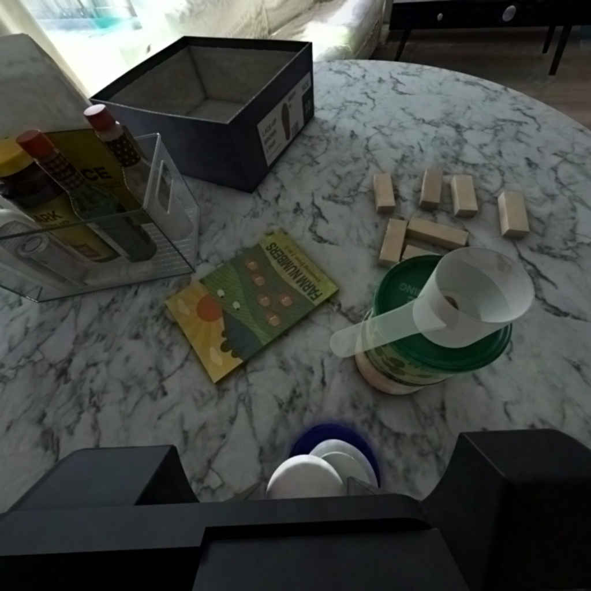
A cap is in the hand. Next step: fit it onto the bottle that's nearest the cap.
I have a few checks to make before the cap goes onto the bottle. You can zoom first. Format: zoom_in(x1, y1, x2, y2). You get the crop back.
zoom_in(190, 370, 410, 590)
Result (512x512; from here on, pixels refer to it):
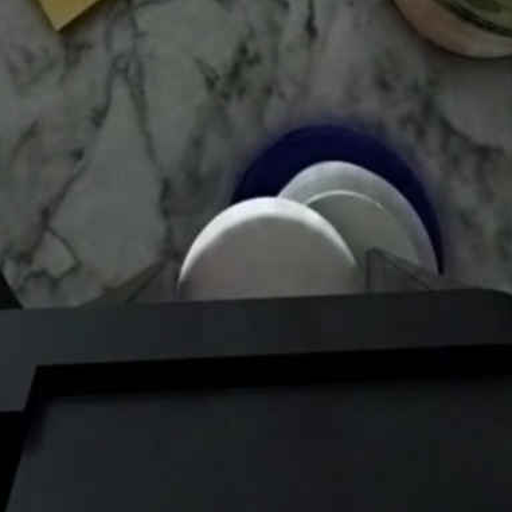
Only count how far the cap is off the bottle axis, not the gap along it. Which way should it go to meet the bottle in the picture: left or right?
Right
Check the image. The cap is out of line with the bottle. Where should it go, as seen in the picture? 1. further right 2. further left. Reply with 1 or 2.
1
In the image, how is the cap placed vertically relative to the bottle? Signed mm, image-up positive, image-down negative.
-3 mm
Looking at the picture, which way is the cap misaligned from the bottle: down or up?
Down
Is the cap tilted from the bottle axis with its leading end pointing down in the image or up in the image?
up
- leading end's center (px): [270, 307]
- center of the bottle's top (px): [347, 284]
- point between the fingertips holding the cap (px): [266, 270]
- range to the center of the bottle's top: 19.8 cm
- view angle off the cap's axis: 20 degrees
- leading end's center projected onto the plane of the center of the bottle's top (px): [274, 294]
